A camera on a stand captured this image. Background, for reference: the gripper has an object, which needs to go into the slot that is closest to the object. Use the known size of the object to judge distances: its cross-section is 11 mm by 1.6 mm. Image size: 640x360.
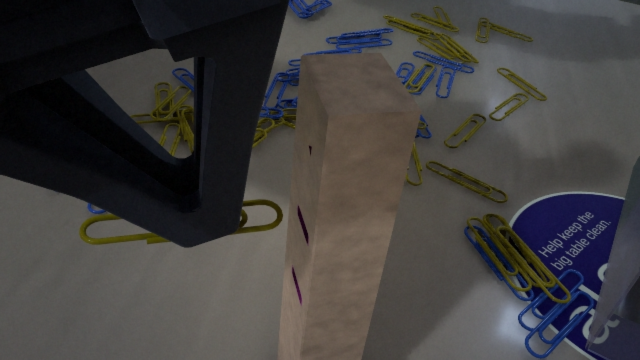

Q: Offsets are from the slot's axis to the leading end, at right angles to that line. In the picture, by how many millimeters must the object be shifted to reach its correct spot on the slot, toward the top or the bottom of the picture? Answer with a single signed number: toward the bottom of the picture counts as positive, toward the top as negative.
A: +4 mm
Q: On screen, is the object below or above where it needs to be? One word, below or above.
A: above
